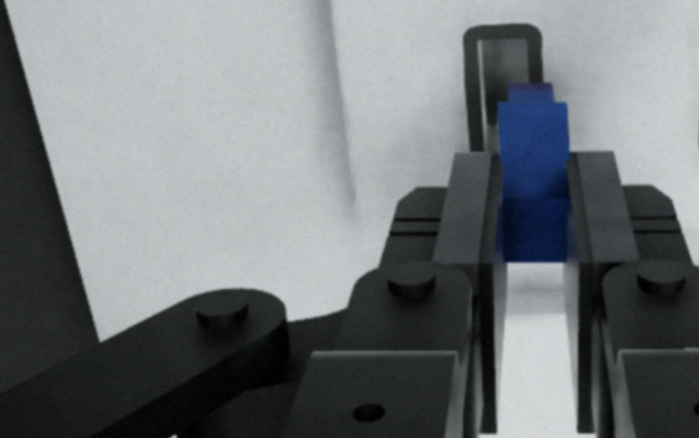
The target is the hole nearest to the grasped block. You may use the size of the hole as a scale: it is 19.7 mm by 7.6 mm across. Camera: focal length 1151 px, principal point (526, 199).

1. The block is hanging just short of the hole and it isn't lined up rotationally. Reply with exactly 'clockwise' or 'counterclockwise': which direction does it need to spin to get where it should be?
counterclockwise

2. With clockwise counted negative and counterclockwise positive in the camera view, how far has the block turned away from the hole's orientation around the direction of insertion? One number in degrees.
-2.1°

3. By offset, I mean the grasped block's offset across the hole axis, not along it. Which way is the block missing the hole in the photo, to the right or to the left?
It's missing it to the right.

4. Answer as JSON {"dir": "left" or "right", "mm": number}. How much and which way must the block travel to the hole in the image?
{"dir": "left", "mm": 3.8}

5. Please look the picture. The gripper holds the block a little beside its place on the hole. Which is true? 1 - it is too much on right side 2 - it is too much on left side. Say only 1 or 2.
1

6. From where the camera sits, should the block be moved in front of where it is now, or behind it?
in front

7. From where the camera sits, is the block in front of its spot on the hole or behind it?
behind
